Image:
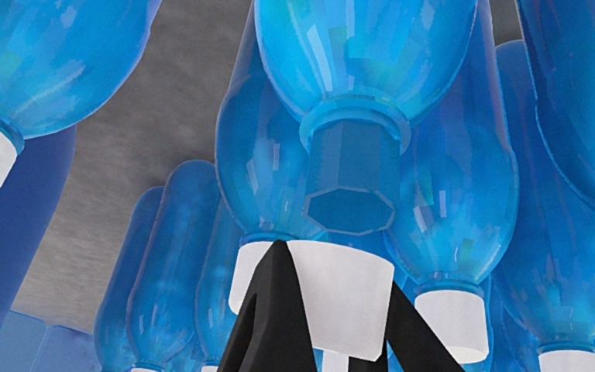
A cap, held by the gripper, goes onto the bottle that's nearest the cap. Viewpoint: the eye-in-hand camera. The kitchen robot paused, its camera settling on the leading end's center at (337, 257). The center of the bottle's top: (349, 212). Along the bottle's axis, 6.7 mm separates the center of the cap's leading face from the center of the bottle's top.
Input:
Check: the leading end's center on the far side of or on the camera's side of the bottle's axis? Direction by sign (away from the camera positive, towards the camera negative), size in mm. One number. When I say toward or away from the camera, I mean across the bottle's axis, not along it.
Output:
13.1
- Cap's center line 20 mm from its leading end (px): (322, 332)
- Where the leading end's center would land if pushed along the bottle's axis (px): (339, 235)

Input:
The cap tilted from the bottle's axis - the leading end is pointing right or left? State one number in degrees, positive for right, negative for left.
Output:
6.7

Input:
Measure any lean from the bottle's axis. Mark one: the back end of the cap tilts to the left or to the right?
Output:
left

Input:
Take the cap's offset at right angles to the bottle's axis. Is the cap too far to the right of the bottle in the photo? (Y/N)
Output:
N
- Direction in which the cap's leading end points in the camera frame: [0.22, -0.92, 0.32]
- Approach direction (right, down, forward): [0.12, -0.83, 0.54]

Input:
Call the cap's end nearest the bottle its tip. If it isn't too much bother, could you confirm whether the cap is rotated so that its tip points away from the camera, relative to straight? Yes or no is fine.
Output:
No
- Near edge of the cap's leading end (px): (336, 244)
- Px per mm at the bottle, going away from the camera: 2.0
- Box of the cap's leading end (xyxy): [282, 240, 394, 272]
